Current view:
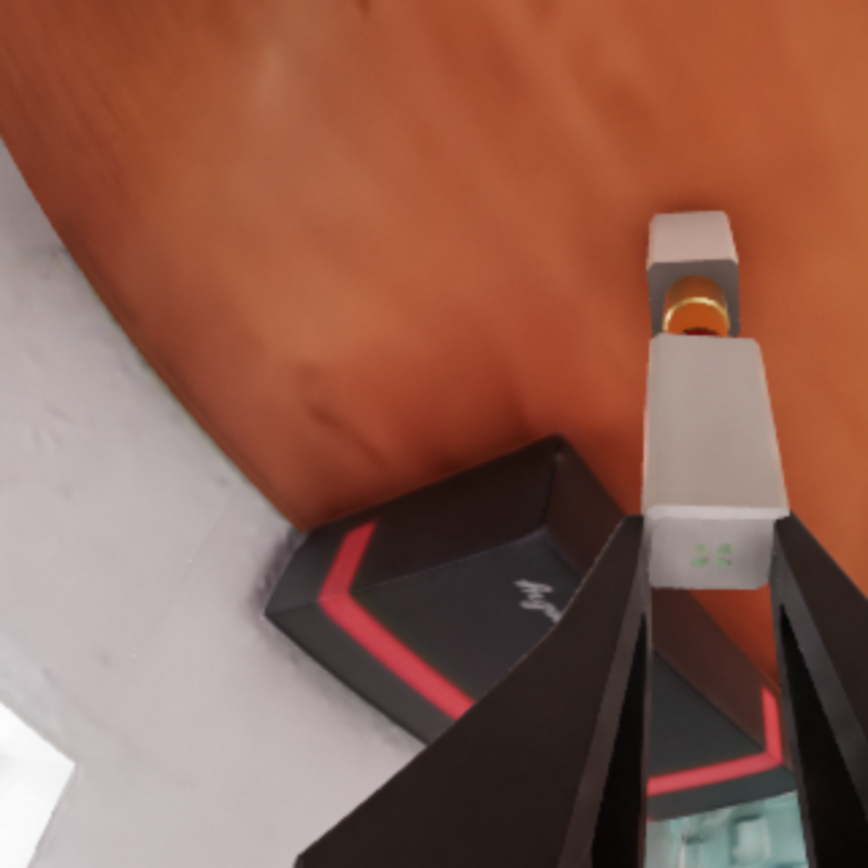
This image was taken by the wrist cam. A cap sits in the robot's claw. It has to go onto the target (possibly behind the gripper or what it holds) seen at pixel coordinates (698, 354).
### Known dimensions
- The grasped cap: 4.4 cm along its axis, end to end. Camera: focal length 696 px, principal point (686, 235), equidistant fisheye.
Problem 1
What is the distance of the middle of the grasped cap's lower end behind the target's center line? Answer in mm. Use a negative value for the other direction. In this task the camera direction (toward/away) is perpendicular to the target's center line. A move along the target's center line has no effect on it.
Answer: 2.4
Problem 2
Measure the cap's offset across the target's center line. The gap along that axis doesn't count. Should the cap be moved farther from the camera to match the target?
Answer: No
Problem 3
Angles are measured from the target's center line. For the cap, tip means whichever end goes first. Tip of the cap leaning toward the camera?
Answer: Yes
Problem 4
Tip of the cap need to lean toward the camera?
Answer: No
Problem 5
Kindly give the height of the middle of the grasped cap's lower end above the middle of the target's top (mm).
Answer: 5.4 mm
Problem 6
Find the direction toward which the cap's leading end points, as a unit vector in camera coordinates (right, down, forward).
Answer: [-0.02, -0.47, 0.88]
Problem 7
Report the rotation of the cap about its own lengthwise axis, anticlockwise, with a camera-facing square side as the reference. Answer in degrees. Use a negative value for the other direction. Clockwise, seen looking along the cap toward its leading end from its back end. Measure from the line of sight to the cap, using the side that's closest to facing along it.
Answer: -9
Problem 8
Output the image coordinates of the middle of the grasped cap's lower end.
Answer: (700, 378)
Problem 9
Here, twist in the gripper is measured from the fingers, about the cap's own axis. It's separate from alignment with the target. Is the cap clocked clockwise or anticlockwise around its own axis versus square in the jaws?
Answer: clockwise
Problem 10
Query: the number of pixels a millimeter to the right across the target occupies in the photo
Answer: 4.8
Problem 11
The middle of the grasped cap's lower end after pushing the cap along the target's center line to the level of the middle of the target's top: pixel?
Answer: (699, 364)
